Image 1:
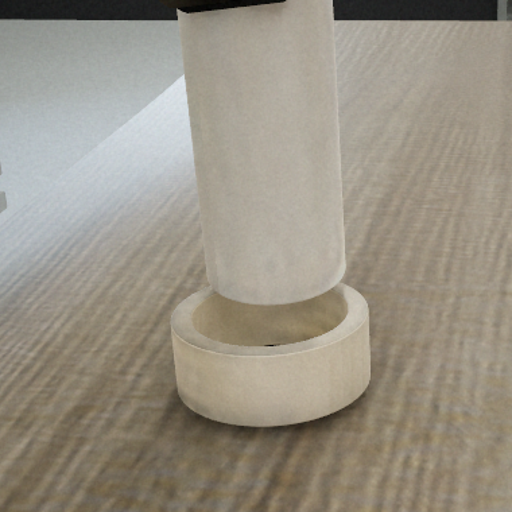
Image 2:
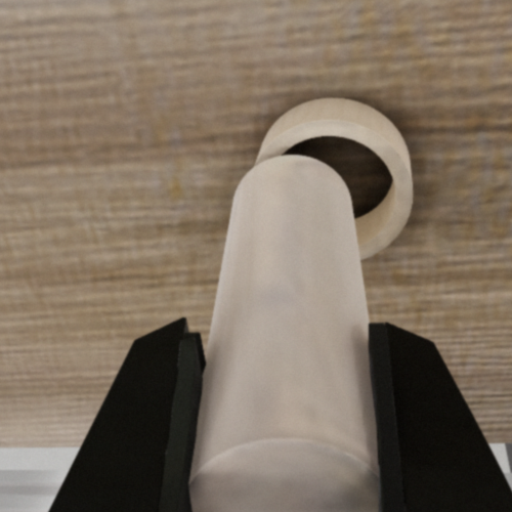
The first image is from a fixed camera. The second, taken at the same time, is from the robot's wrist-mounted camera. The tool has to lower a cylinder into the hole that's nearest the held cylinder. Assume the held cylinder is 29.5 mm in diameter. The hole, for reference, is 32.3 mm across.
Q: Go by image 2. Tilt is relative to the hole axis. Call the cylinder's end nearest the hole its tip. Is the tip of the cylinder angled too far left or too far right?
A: Too far left
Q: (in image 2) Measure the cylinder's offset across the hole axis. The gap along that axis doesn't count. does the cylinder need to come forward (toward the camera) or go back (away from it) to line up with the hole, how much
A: forward, 2.6 mm
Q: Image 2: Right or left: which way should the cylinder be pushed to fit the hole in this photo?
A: It should be pushed to the right.
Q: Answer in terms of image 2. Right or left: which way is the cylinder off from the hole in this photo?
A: It's off to the left.
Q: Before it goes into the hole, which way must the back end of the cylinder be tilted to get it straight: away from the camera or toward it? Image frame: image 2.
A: The back end must be tilted 2° away from the camera.
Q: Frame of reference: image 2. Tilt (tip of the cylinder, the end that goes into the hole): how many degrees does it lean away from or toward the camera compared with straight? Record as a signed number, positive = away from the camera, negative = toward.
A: 2°
